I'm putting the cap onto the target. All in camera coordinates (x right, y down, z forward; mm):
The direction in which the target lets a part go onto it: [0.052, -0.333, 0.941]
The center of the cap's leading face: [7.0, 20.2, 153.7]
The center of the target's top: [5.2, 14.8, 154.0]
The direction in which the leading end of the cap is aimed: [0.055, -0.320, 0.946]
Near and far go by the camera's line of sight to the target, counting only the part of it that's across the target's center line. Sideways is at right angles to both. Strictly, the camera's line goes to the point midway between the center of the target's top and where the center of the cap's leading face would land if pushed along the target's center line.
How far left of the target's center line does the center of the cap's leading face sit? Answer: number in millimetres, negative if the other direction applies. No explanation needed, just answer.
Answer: -2.0
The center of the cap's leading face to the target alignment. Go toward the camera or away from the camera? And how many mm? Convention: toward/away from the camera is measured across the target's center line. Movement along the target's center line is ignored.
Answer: 4.9 mm toward
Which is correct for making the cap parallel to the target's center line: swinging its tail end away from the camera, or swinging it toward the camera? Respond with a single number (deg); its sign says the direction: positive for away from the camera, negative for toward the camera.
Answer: 1
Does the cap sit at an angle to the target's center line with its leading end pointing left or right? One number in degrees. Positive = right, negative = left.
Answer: 0
